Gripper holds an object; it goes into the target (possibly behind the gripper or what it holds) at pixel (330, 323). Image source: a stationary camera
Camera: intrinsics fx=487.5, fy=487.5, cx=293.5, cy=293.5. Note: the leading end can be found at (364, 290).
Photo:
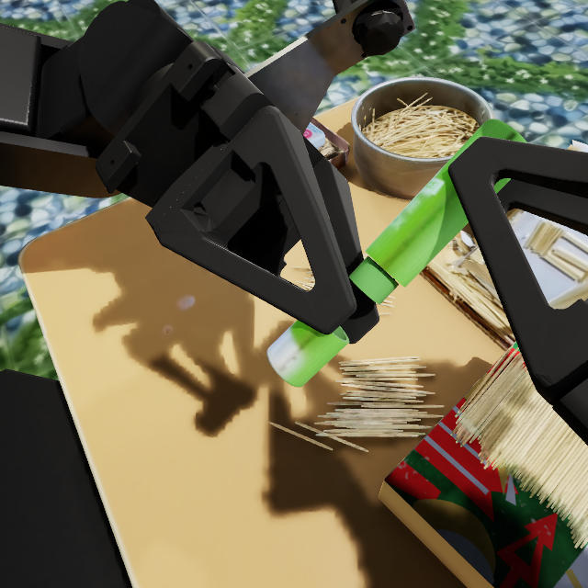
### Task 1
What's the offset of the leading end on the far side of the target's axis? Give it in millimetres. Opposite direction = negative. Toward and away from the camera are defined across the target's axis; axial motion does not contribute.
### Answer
-0.4
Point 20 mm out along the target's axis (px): (370, 285)
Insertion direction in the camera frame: [-0.69, 0.69, 0.22]
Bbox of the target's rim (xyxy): [314, 307, 346, 340]
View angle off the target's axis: 78 degrees
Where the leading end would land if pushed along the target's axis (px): (330, 323)
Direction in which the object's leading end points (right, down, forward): [-0.66, 0.72, 0.19]
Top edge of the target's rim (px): (315, 307)
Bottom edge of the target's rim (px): (346, 339)
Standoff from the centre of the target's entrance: 17.1 mm
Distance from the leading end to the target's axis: 0.5 mm
